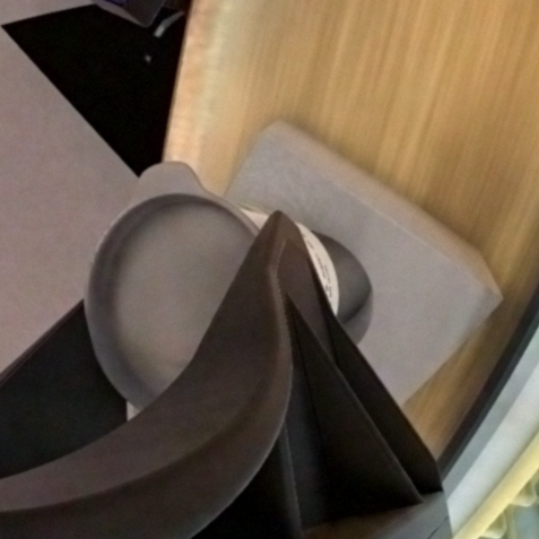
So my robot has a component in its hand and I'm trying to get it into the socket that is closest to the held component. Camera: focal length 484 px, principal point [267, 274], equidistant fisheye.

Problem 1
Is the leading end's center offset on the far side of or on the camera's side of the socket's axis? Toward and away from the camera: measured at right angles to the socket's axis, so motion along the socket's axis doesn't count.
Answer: Camera's side
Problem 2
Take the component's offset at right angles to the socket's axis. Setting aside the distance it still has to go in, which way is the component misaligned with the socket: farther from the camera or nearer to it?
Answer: Nearer
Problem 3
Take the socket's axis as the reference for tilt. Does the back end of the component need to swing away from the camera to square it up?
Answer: Yes
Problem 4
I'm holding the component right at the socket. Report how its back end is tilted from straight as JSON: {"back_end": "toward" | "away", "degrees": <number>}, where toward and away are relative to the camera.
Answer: {"back_end": "toward", "degrees": 17}
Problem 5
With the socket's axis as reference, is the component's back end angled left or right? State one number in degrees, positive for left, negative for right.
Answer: 18
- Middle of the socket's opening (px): [293, 303]
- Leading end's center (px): [258, 294]
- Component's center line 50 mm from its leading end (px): [184, 307]
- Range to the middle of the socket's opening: 19.2 cm
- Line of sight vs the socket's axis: 30 degrees
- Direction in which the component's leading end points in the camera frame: [0.38, -0.04, 0.92]
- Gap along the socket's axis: 15.1 mm
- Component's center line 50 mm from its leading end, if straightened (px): [220, 376]
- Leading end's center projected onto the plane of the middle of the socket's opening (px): [266, 276]
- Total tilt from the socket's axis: 25 degrees
